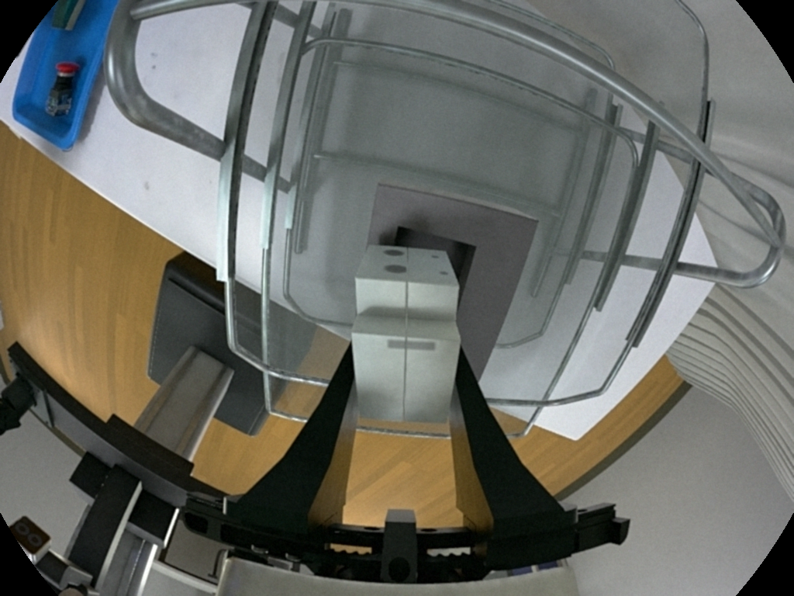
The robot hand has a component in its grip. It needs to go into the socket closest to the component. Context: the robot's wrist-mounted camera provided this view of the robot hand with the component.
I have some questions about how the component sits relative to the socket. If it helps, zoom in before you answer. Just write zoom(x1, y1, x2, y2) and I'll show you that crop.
zoom(300, 150, 600, 450)
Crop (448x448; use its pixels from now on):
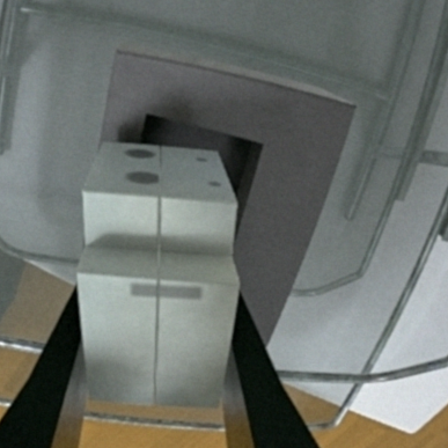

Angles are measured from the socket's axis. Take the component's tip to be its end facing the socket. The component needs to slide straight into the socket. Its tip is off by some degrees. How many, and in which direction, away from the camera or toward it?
3 degrees, toward the camera.

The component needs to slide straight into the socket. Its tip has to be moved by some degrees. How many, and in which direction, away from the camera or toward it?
3 degrees, away from the camera.

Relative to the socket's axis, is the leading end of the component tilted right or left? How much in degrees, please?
5° right

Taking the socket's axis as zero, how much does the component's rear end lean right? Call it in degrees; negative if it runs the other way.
-5

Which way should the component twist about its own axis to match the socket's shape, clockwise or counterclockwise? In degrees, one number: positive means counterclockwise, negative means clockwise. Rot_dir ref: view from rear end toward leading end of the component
-11

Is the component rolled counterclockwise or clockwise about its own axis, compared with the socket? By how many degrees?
11° counterclockwise

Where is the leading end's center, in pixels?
(157, 246)

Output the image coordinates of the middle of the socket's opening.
(180, 234)

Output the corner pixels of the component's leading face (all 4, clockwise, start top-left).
(102, 142), (217, 144), (200, 326), (110, 324)

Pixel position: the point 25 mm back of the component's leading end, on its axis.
(157, 296)

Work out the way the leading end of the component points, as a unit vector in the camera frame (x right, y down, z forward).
[0.03, -0.50, 0.87]

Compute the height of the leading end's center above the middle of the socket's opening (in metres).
0.0067

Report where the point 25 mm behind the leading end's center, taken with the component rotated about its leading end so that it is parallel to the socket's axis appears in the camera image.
(164, 291)

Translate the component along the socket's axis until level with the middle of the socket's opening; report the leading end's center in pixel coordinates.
(156, 235)
